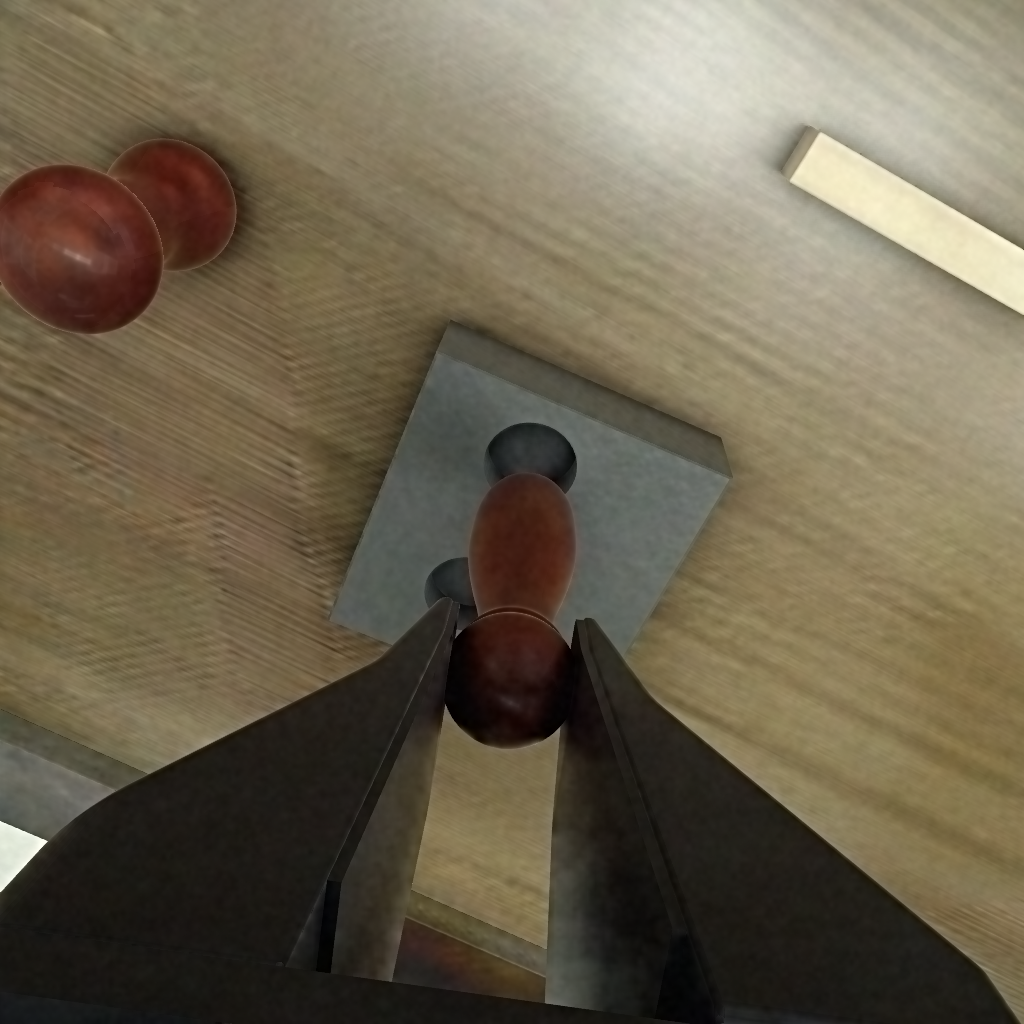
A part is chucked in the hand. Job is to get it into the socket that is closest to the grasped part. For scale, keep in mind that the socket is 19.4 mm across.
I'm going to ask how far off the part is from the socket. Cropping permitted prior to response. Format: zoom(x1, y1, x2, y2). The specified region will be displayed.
zoom(410, 380, 830, 800)
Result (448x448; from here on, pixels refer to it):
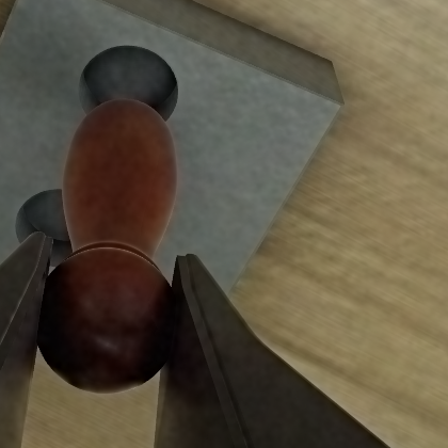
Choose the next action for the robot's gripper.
Tilt the part's tail end 7 degrees further from the camera, pivoting on its leading end. Shift the part 1.6 mm nearer to the camera. Then guide it straight in.
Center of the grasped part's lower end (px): [124, 140]
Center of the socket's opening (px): [128, 91]
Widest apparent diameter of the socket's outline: 100 px
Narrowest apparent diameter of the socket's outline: 90 px
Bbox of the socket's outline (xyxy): [78, 45, 177, 136]
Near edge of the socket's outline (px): [133, 45]
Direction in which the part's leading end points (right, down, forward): [0.05, -0.34, 0.94]
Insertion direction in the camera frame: [0.07, -0.46, 0.88]
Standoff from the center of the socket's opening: 17.5 mm
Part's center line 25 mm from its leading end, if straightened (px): [114, 212]
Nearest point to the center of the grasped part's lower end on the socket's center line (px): [122, 132]
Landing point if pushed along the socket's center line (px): [129, 99]
